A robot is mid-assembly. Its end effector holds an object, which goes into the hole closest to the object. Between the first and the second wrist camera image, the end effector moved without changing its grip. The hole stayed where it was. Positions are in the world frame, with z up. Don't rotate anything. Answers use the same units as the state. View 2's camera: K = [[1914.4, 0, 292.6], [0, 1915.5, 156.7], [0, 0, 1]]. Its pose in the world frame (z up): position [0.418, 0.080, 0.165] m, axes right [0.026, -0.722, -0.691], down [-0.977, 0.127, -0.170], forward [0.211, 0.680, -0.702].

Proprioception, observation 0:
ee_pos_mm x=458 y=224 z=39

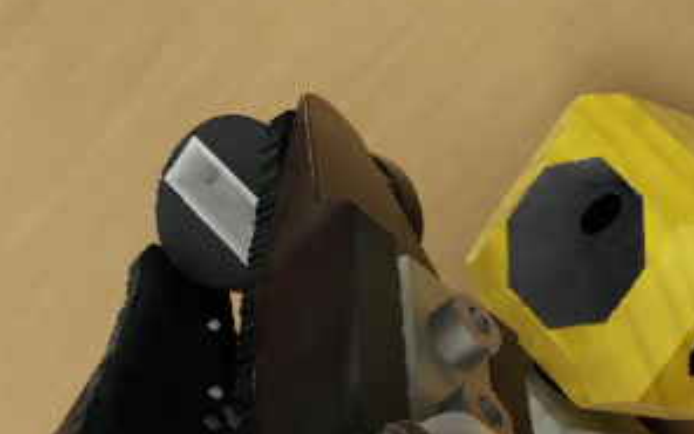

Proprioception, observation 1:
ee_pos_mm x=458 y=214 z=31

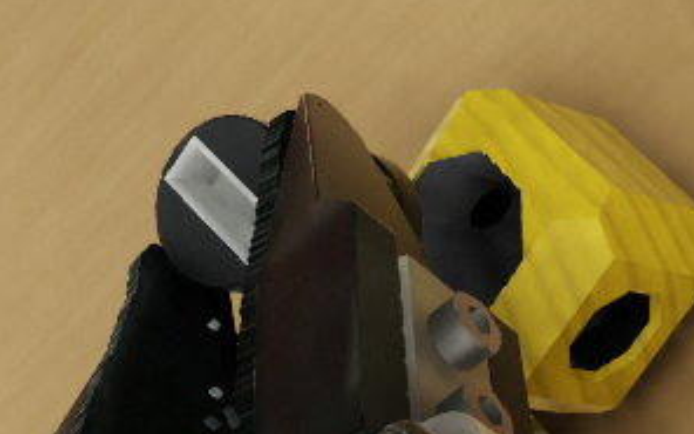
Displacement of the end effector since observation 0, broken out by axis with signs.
x=0 y=-10 z=-8
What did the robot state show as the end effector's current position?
x=458 y=214 z=31
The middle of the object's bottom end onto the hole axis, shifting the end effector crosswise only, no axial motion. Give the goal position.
x=458 y=208 z=31
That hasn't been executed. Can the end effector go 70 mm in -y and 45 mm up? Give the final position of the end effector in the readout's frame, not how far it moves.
x=458 y=144 z=76
